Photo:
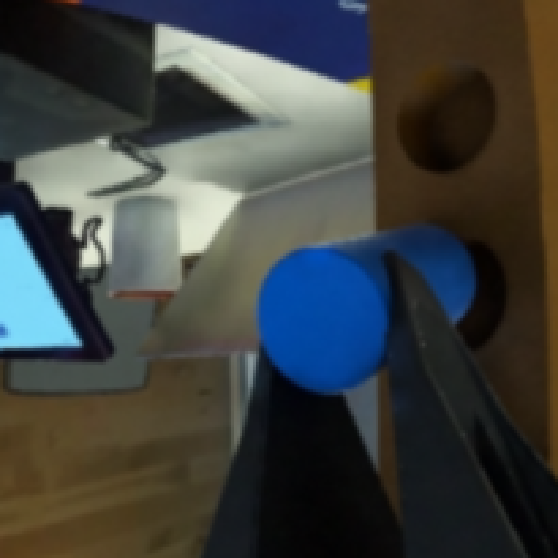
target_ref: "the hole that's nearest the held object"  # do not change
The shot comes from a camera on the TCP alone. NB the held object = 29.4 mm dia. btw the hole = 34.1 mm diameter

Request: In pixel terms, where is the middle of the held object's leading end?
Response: (424, 278)
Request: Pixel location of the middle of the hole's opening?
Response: (452, 294)
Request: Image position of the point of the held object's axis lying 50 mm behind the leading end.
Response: (340, 312)
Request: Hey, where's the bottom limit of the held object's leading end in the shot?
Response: (421, 331)
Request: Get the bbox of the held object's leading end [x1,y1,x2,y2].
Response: [374, 224, 476, 331]
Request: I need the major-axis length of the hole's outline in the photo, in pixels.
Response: 123 px
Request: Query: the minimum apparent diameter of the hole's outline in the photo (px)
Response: 103 px
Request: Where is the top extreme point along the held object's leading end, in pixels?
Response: (426, 224)
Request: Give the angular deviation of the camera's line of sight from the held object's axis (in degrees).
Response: 22°
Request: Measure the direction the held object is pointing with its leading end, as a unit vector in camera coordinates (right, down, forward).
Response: [0.49, -0.19, 0.85]
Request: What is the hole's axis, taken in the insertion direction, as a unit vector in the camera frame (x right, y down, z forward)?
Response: [0.70, 0.03, 0.72]
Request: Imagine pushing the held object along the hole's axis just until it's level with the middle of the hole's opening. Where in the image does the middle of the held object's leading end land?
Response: (442, 280)
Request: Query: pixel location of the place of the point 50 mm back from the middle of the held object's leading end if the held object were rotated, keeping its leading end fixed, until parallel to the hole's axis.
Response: (292, 261)
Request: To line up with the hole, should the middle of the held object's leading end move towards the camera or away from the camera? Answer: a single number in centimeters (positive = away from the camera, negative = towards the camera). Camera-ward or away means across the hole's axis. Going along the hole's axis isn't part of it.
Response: -0.39
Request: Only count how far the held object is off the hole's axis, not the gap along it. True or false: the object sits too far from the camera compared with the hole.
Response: True
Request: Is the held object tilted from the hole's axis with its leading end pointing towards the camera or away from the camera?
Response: Away
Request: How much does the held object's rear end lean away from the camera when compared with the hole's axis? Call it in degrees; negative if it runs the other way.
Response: -16
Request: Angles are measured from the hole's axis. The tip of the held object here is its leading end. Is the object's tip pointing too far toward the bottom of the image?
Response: No
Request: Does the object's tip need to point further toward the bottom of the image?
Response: Yes
